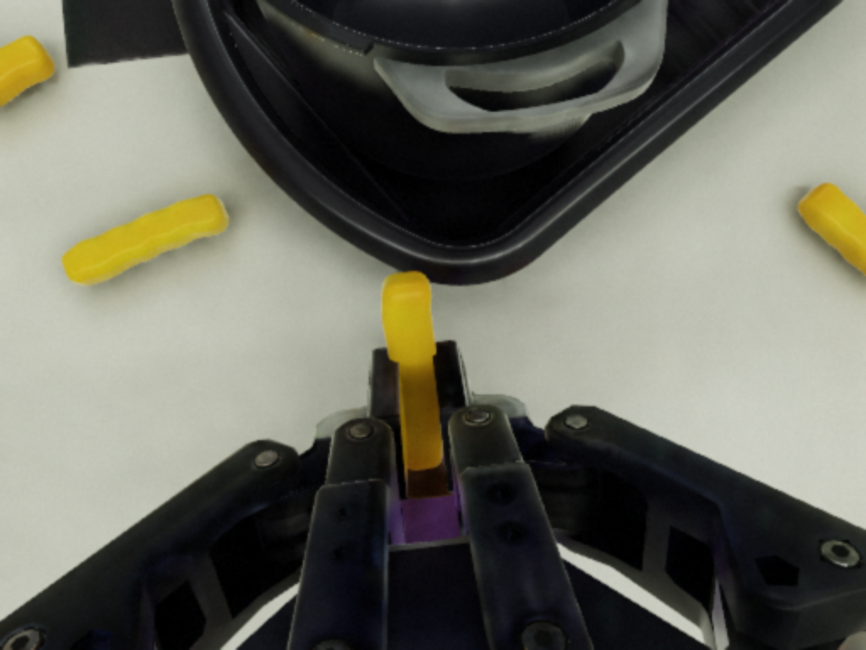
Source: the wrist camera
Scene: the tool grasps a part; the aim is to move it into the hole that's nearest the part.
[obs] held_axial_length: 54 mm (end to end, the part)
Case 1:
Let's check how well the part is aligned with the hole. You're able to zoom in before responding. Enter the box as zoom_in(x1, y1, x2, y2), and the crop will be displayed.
zoom_in(300, 300, 530, 530)
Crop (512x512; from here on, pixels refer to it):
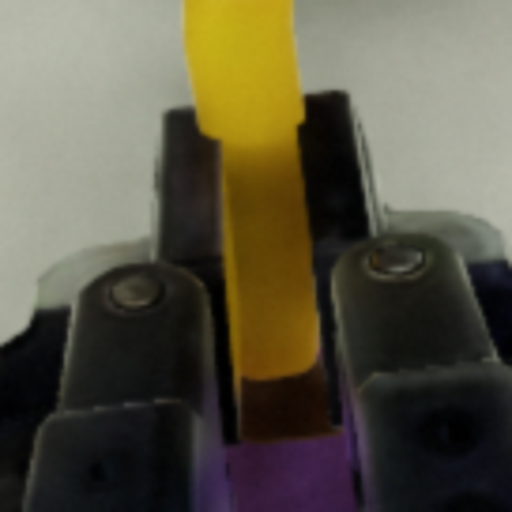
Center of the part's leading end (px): [273, 360]
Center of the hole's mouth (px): [291, 399]
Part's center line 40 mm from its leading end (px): [244, 65]
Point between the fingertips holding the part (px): [260, 175]
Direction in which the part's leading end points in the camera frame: [0.07, 0.91, 0.42]
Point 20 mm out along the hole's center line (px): [279, 258]
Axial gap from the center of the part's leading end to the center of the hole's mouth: 2.8 mm
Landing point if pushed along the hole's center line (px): [275, 379]
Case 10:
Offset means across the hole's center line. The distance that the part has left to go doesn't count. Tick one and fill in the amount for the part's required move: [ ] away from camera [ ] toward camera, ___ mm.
Toward camera, 4.3 mm
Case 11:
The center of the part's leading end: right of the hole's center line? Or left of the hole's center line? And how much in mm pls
Left, 1.7 mm
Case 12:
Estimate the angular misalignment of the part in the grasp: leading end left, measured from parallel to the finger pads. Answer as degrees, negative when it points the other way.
1
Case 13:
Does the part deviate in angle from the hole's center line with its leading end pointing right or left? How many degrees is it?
0°
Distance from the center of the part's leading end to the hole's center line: 4.7 mm
